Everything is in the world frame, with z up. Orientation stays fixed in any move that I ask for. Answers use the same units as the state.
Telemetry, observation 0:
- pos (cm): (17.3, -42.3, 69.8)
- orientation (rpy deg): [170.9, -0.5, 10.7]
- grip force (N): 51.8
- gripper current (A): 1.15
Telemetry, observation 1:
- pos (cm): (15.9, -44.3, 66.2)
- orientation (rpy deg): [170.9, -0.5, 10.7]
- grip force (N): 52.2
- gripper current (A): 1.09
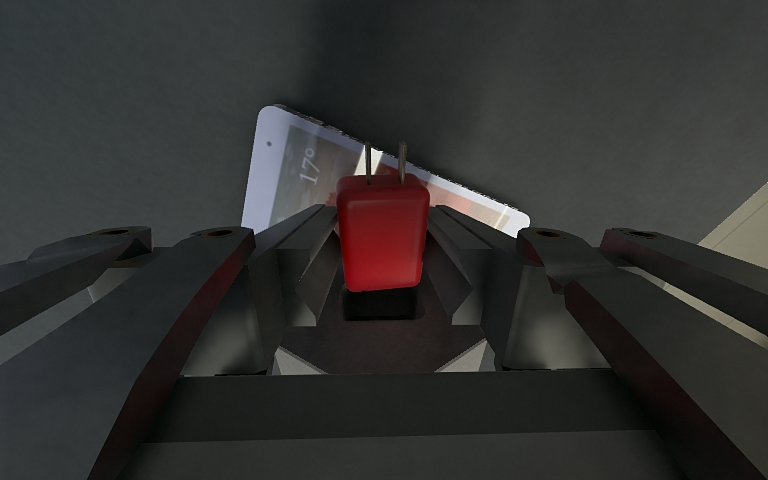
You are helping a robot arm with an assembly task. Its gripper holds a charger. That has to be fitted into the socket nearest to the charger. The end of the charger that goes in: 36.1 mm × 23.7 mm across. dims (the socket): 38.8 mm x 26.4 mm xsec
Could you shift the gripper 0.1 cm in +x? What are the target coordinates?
(16.0, -44.3, 66.2)
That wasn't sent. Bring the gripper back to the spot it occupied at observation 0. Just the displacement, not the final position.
(1.4, 2.0, 3.6)
